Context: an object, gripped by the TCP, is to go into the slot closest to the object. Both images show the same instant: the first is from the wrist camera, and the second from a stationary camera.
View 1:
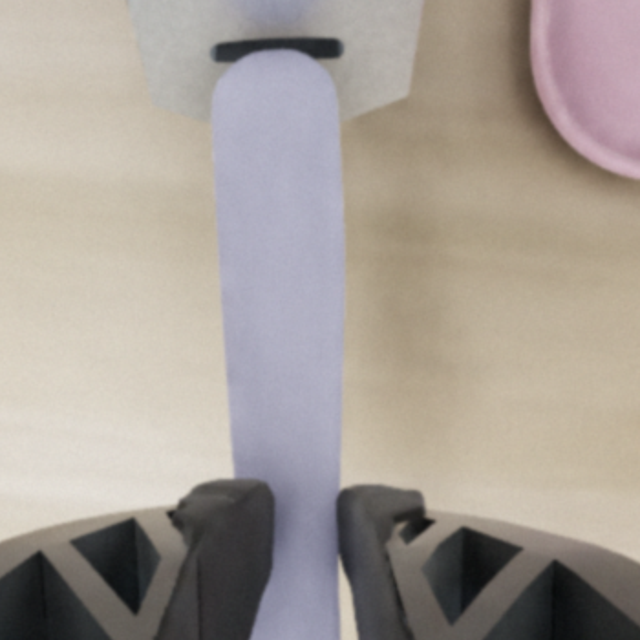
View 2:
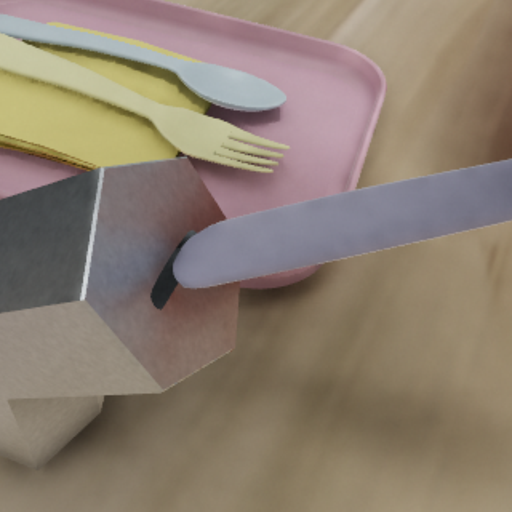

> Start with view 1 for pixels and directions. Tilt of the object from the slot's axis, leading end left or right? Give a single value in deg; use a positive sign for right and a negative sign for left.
0
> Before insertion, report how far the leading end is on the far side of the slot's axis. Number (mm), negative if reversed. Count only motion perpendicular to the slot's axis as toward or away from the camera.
-2.5
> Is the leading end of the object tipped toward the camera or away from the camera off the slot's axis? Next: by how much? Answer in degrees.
0°
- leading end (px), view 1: (275, 52)
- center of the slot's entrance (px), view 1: (276, 49)
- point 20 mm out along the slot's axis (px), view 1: (277, 149)
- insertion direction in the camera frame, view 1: [0.01, -0.92, 0.39]
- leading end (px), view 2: (180, 256)
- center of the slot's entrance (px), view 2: (176, 266)
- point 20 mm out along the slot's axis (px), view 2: (252, 252)
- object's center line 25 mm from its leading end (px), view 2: (280, 237)
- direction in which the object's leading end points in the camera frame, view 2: [-0.83, 0.15, 0.54]
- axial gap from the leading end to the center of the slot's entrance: 2.9 mm
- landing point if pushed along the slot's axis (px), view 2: (169, 258)
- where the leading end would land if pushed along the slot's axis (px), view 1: (275, 38)
